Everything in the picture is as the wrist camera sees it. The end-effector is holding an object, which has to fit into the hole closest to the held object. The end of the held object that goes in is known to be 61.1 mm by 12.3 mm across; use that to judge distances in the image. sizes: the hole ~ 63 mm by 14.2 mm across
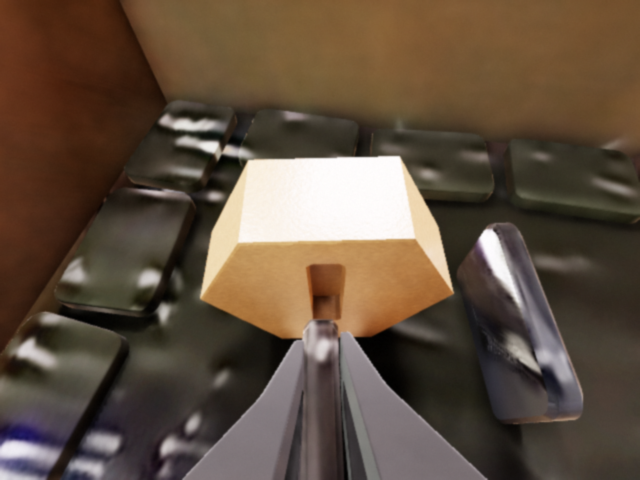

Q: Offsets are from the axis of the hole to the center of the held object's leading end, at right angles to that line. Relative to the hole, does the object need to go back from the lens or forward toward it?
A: Forward toward the lens, 3 mm.
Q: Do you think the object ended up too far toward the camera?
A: No
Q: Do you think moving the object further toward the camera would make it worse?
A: No
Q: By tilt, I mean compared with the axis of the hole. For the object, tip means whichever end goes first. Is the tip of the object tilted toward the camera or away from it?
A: toward
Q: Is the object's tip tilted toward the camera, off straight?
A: Yes.
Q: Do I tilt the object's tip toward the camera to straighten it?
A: No.
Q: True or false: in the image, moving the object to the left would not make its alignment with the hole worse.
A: False
